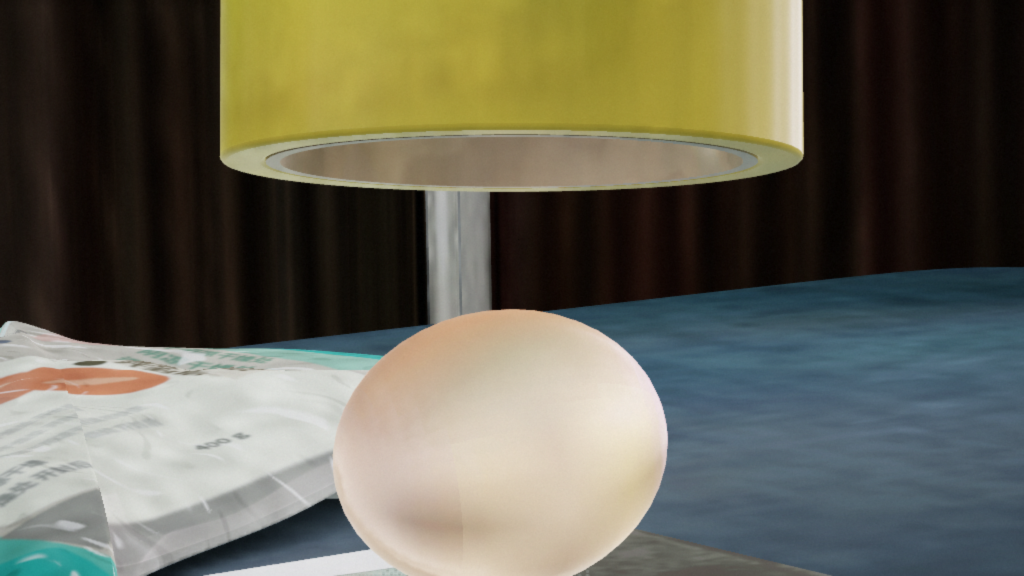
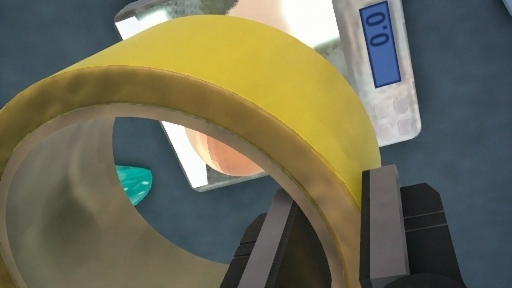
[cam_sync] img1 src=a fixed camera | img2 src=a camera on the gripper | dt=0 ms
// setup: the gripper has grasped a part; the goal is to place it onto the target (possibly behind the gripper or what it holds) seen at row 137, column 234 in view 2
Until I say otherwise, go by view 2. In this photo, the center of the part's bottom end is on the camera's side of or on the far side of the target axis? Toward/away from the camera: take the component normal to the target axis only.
camera's side
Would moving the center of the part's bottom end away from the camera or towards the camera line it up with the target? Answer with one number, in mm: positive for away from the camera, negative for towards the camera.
3
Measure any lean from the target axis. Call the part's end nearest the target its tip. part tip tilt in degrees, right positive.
10.5
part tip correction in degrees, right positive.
-10.5
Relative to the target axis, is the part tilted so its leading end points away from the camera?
yes
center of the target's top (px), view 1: (502, 313)
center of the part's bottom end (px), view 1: (511, 163)
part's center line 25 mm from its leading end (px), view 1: (511, 22)
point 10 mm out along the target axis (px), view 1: (500, 256)
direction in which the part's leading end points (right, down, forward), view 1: [0.00, 1.00, -0.07]
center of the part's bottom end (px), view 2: (223, 169)
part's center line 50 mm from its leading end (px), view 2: (162, 269)
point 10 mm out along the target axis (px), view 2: (231, 151)
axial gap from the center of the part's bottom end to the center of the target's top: 26 mm
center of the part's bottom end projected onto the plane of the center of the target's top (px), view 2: (231, 131)
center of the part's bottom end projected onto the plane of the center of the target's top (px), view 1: (516, 311)
